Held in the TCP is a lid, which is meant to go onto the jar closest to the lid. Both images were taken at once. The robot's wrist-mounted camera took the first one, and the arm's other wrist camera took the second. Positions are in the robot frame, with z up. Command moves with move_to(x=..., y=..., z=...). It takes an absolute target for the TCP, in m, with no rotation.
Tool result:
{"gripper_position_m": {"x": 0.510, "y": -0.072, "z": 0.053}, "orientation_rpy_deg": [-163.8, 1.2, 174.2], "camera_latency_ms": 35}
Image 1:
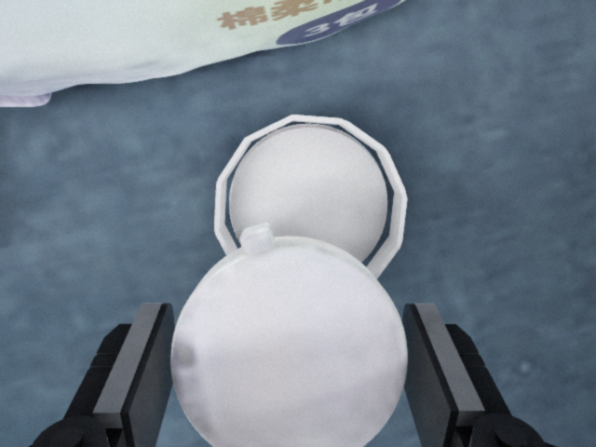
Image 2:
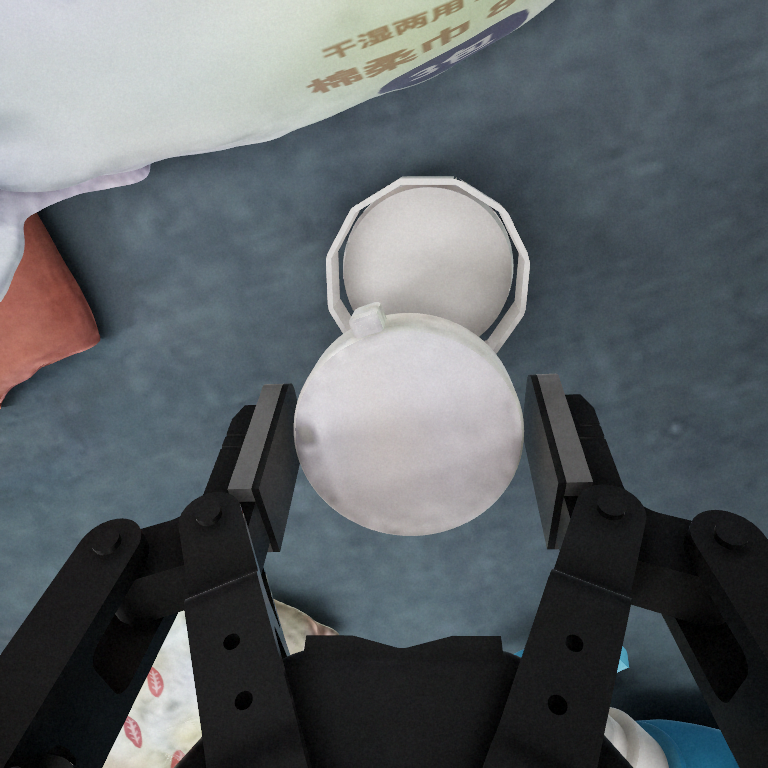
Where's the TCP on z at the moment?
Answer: 0.053 m
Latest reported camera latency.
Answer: 35 ms
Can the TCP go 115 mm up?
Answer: move_to(x=0.510, y=-0.072, z=0.168)
